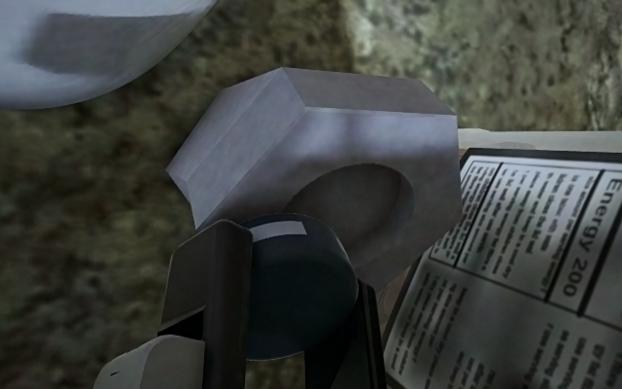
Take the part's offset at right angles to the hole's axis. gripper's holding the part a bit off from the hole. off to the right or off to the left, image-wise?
to the left
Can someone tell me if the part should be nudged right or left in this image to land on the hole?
It should be nudged right.
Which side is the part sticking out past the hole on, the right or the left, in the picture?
left
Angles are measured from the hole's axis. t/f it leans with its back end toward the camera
true
